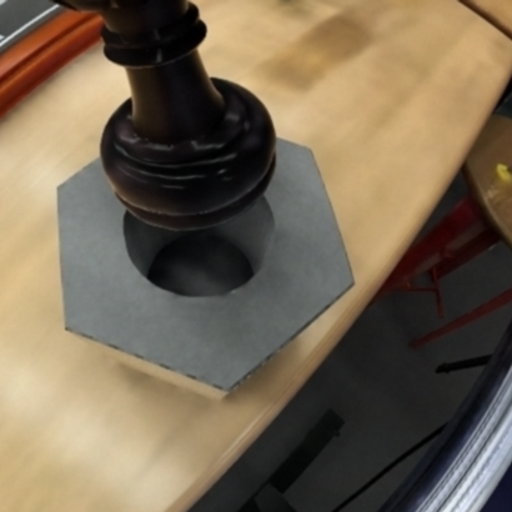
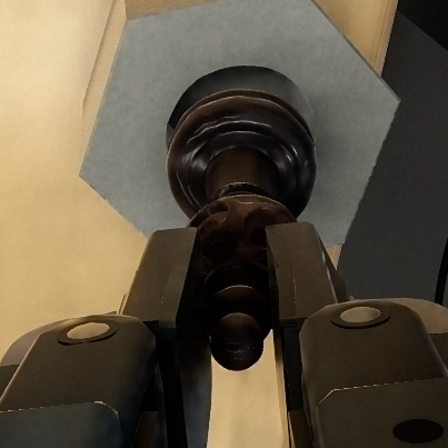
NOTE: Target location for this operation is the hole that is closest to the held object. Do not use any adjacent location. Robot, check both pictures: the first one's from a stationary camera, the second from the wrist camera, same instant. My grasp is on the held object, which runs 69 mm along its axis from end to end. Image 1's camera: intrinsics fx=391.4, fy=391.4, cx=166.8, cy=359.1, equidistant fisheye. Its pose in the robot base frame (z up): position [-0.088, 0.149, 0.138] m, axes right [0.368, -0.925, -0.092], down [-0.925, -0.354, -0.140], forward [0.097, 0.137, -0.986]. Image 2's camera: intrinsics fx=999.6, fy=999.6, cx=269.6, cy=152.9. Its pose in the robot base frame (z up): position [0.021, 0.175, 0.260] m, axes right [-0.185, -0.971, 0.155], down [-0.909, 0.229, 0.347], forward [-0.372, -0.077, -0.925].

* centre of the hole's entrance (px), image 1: (198, 224)
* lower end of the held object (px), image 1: (192, 164)
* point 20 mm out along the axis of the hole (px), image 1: (195, 167)
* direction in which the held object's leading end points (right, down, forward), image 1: [0.22, 0.19, 0.96]
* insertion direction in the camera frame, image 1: [0.09, 0.14, 0.99]
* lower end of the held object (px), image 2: (242, 156)
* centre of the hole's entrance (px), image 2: (242, 138)
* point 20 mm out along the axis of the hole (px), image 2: (255, 173)
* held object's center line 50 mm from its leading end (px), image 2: (240, 283)
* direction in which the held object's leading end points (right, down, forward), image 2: [-0.02, -0.37, 0.93]
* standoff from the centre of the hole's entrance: 17 mm
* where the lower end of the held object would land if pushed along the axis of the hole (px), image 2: (231, 127)
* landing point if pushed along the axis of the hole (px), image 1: (195, 211)
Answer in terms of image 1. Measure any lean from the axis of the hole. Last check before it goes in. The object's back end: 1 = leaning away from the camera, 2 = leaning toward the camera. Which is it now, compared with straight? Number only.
1
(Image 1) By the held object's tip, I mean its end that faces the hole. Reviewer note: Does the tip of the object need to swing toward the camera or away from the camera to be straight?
The tip needs to swing 3° away from the camera.
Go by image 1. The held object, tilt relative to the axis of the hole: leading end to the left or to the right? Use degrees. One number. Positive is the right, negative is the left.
7
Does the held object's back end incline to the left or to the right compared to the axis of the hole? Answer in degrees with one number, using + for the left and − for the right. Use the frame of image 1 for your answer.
7
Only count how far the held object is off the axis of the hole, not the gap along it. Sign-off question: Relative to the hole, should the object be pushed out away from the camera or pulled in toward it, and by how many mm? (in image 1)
In toward the camera, 3 mm
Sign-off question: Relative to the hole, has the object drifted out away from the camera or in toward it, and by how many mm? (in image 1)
Out away from the camera, 3 mm
